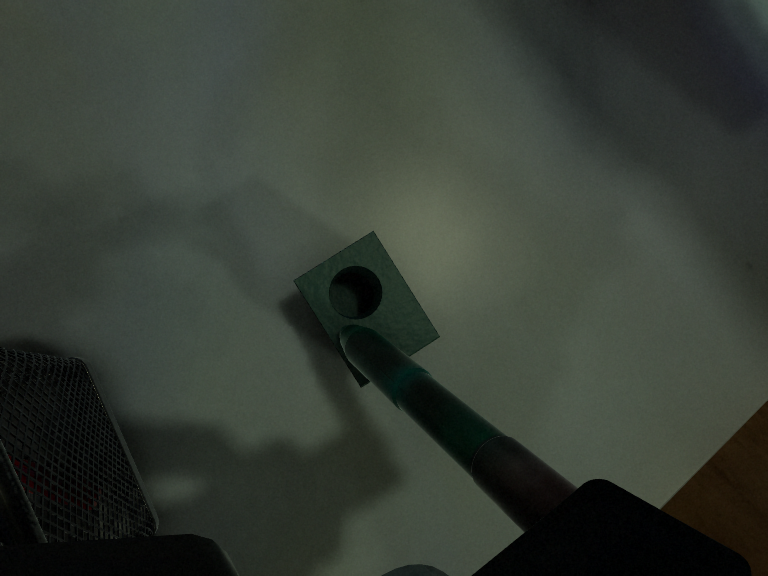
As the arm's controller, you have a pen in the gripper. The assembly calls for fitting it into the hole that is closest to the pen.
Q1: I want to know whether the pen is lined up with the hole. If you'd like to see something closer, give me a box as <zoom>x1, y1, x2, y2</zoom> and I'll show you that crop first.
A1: <zoom>260, 230, 500, 470</zoom>
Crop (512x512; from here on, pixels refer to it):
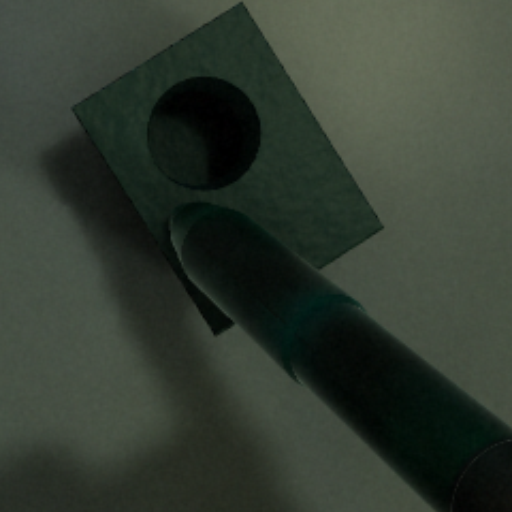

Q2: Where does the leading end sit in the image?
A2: [181, 215]

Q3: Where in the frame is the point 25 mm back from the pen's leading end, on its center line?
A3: [260, 283]

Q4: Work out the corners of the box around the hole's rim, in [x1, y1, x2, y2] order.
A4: [147, 76, 260, 190]

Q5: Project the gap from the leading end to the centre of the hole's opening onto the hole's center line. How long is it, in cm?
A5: Unclear from nearly end-on: about 0.00 to 1.20 cm. A side view would settle it.

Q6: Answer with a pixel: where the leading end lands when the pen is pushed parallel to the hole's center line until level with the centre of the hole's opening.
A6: [181, 214]

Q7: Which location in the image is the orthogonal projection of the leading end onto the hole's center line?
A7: [204, 133]

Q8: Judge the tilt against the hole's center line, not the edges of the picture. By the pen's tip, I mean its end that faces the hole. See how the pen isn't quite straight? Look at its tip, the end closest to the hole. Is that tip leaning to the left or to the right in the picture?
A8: Left

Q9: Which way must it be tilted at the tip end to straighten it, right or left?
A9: right

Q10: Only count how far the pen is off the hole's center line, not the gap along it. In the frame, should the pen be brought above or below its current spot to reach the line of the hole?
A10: Above

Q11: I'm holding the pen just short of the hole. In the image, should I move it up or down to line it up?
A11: up

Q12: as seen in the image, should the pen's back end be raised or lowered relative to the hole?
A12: it should be raised.

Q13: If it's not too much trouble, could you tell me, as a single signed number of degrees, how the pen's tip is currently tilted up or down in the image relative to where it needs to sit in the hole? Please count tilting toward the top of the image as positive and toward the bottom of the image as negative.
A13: +15°
